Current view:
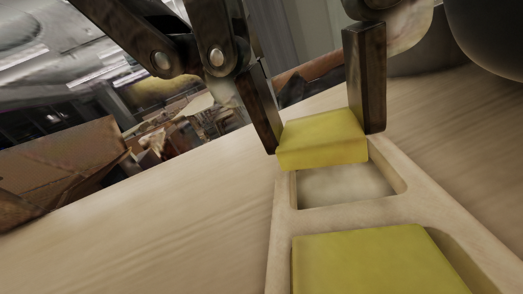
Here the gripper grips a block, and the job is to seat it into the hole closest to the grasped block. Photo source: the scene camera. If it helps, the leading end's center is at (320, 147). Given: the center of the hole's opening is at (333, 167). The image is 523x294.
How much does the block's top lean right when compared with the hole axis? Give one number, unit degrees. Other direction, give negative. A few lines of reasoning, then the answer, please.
Leading end at (320, 147)
10 mm back along its center line: (316, 128)
If it were straight, that would be at (315, 128)
The difference has a component of 0.6 px right
At about 2.39 px/mm, that's 0.6 / 2.39 = 0.3 mm
Its top leans asin(0.3 / 10) = 2° that way, so its leading end points left
Final answer: 2
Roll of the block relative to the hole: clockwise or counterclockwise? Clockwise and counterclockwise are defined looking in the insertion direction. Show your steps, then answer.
Across its leading end, its midline runs from (287, 152) to (360, 140)
Matched to the hole, that would run from (286, 154) to (358, 138)
So it's rolled about 8° clockwise
Final answer: Clockwise
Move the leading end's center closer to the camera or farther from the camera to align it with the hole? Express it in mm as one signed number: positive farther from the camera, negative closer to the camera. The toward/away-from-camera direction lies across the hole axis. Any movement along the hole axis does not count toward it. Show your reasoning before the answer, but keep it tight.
Leading end at (320, 147), hole at (333, 167)
Gap along the axis ≈ 7.0 mm
Pushed straight in, it lands at (324, 159)
Its miss has a component of 10.4 px farther from the camera
Scale that way ≈ 1.32 px/mm
Offset = 10.4 / 1.32 = 7.9 mm
Final answer: -7.9
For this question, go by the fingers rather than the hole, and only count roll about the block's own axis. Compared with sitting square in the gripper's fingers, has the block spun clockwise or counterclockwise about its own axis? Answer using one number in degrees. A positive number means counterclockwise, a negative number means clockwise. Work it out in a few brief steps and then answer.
Across its leading end, its midline runs from (287, 152) to (360, 140)
Square in the fingers, that would run from (286, 154) to (359, 138)
So it's rolled about 6° clockwise
Final answer: -6
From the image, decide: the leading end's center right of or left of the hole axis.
Left
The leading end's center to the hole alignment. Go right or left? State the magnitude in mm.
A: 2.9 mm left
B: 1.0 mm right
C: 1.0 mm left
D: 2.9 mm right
D
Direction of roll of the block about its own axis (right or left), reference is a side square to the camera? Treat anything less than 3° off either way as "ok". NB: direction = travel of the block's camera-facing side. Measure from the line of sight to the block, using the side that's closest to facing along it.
Left
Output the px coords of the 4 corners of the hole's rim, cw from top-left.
(289, 154), (365, 135), (414, 191), (289, 211)
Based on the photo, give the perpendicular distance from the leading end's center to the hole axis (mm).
8.4
